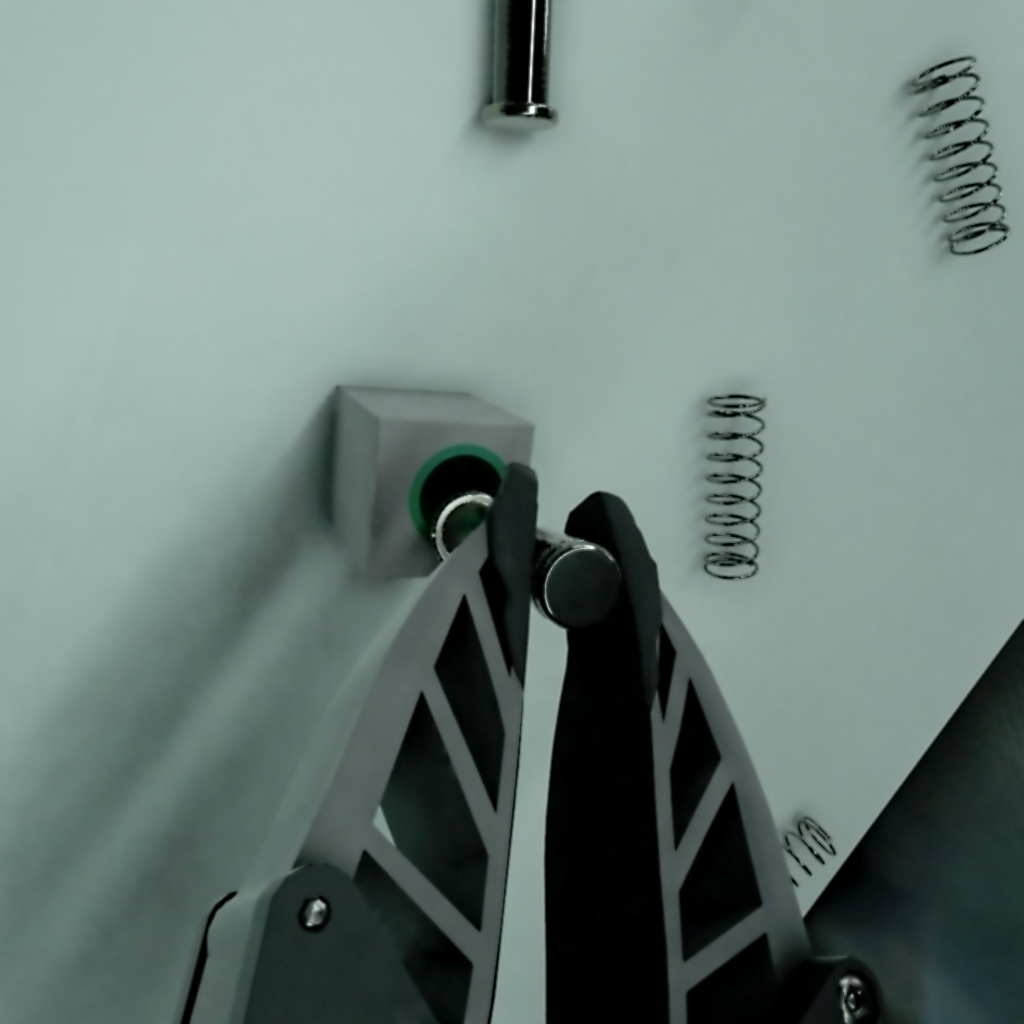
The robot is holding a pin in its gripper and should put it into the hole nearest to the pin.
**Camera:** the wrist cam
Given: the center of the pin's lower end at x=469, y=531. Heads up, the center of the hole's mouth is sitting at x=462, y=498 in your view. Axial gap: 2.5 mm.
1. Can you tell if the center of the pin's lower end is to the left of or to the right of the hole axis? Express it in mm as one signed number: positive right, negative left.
0.4

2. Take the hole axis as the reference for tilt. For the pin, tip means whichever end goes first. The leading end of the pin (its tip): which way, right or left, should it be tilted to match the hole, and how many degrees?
Left, 4.9°

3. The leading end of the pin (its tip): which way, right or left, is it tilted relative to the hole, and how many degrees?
Right, 4.9°
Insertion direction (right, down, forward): [-0.39, -0.29, 0.87]
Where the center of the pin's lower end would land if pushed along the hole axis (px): x=465, y=527
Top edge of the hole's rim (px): x=461, y=455

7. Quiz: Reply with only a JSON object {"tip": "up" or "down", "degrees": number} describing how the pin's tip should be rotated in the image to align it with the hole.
{"tip": "up", "degrees": 11.6}

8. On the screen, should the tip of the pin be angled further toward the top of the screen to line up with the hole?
Yes
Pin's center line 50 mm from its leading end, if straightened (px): x=588, y=639
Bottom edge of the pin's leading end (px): x=472, y=571
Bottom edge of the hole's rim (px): x=463, y=540

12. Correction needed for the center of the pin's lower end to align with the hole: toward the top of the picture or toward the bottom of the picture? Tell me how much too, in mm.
Up, 6.1 mm
